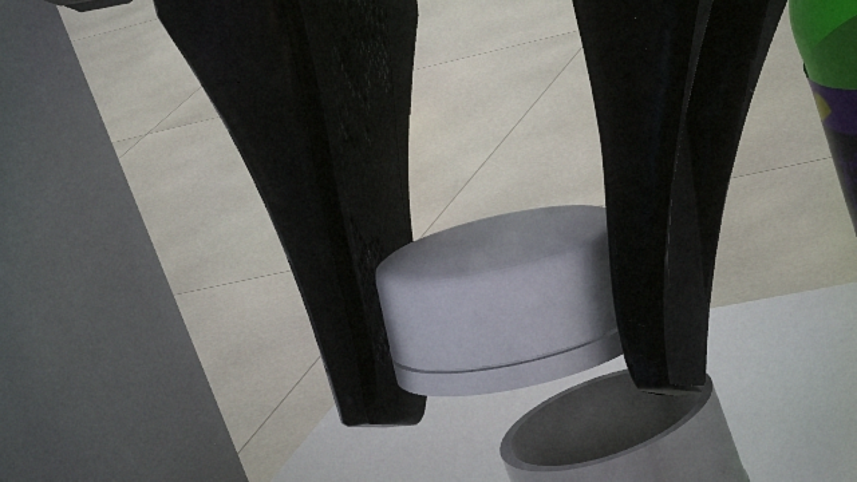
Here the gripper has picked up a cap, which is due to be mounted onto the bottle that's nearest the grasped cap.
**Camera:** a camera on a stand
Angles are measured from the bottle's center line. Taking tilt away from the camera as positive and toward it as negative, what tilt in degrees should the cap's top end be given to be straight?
-5°
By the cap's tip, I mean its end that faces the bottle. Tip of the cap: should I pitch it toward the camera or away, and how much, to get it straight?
Away, 5°
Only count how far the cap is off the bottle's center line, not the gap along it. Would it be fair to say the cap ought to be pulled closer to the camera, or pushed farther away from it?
pulled
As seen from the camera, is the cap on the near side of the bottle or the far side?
far
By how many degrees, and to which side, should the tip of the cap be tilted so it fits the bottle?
7° to the right
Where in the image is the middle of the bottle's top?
[605, 416]
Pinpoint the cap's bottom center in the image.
[523, 351]
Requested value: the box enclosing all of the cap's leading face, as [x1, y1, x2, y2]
[397, 309, 650, 396]
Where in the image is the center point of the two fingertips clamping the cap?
[519, 399]
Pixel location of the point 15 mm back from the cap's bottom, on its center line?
[502, 256]
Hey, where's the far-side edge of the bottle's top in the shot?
[590, 378]
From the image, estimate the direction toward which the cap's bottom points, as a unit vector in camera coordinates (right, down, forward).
[0.22, 0.95, 0.21]
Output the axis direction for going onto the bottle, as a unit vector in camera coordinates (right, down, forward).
[0.33, 0.90, 0.29]
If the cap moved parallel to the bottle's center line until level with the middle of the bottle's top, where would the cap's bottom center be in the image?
[548, 418]
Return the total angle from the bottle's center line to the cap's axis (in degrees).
8°
